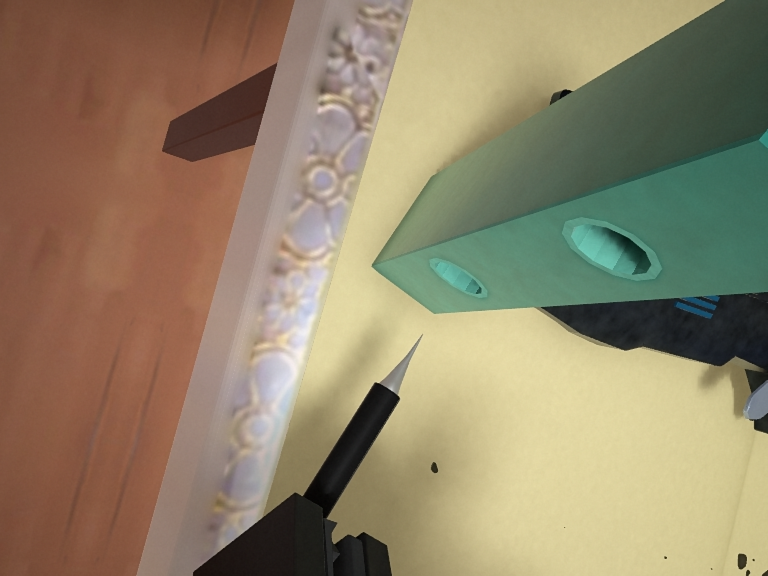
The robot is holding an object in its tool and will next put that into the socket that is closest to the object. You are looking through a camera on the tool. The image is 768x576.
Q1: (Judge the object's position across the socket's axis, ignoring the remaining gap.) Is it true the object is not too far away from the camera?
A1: Yes
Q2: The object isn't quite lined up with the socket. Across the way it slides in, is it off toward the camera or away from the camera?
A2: toward
